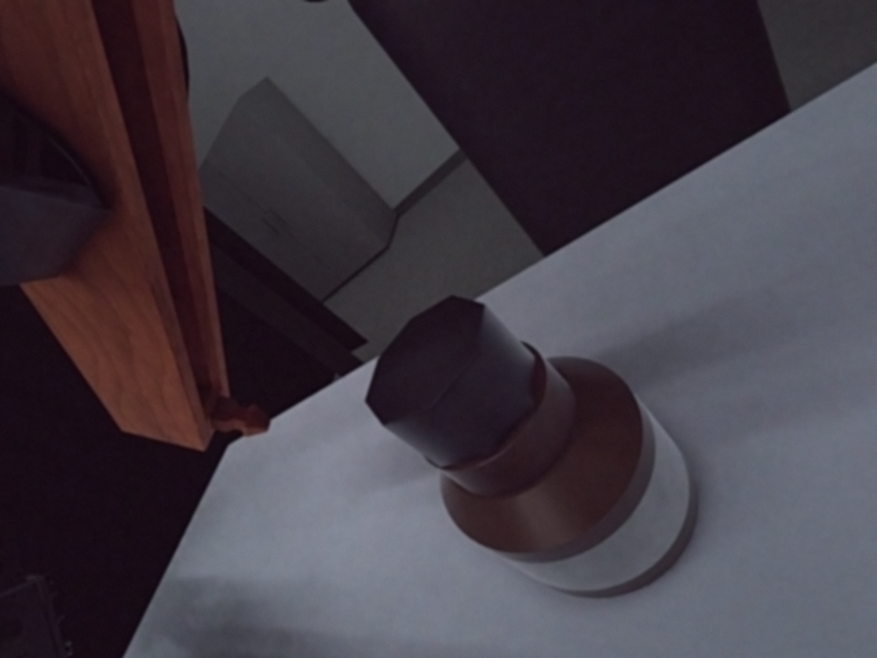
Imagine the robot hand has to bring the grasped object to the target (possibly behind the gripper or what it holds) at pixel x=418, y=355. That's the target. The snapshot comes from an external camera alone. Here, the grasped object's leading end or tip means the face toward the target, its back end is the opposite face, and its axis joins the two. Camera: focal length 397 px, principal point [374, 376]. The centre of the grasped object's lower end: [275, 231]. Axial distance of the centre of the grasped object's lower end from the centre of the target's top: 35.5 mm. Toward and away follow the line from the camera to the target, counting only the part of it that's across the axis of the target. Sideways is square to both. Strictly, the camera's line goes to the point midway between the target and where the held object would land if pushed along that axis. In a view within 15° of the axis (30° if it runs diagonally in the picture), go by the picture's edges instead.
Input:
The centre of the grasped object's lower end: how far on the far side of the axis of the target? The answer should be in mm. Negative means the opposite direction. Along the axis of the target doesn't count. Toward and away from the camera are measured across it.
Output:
-4
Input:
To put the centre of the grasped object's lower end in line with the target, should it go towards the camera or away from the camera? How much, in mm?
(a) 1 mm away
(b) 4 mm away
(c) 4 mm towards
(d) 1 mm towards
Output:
b
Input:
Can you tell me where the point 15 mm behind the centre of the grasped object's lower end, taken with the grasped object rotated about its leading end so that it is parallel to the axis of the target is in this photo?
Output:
[187, 155]
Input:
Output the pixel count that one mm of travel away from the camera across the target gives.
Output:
2.4
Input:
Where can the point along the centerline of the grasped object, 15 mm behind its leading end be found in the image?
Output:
[178, 201]
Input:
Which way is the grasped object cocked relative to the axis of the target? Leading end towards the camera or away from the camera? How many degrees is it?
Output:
Towards, 16°
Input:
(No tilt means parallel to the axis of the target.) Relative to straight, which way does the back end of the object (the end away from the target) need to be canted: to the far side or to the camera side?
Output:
Camera side
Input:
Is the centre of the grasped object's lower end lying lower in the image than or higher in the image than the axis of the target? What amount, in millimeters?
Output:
0 mm
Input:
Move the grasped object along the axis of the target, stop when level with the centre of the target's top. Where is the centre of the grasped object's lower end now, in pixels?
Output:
[425, 361]
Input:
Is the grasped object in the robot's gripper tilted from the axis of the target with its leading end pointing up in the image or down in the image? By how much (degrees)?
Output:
Up, 24°
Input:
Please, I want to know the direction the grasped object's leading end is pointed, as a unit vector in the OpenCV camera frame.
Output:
[0.96, 0.27, 0.10]
